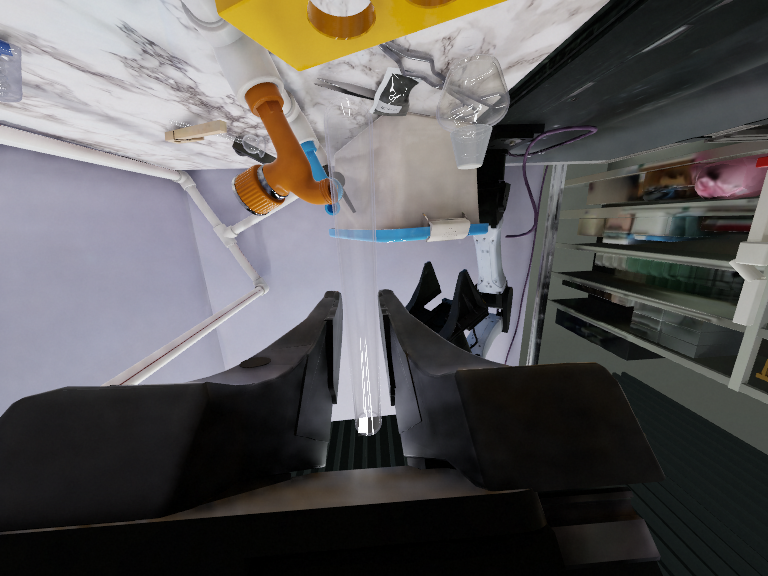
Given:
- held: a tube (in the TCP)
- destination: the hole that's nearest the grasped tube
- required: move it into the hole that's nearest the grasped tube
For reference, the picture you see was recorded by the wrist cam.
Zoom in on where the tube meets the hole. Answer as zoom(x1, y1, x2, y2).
zoom(160, 0, 510, 350)
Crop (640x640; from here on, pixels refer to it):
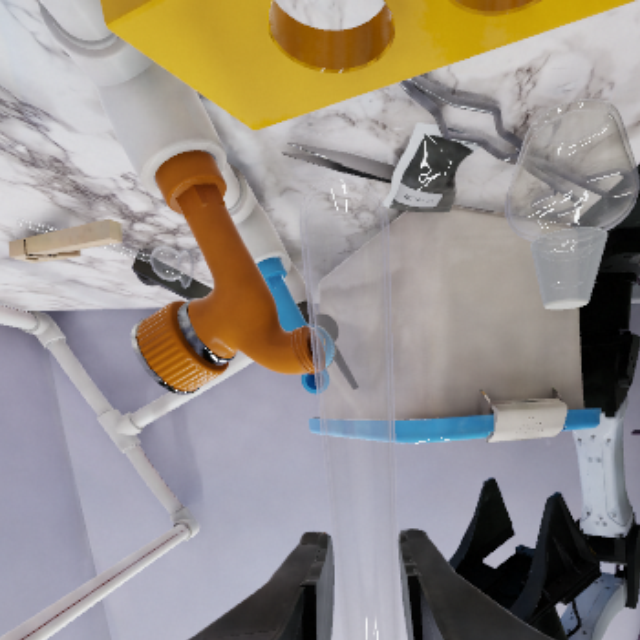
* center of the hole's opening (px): x=332, y=30
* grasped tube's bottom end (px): x=341, y=173
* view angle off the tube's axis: 82°
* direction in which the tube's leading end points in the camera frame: [-0.01, -0.88, -0.48]
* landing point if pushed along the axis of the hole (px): x=334, y=69
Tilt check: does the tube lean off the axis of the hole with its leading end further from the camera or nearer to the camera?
nearer
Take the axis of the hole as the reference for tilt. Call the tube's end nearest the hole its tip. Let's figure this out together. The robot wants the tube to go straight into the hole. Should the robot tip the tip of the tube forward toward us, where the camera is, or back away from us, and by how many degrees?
Back away from us, 15 degrees.
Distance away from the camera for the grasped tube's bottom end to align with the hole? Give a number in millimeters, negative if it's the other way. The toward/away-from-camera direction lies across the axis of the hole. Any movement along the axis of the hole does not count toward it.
-10.4
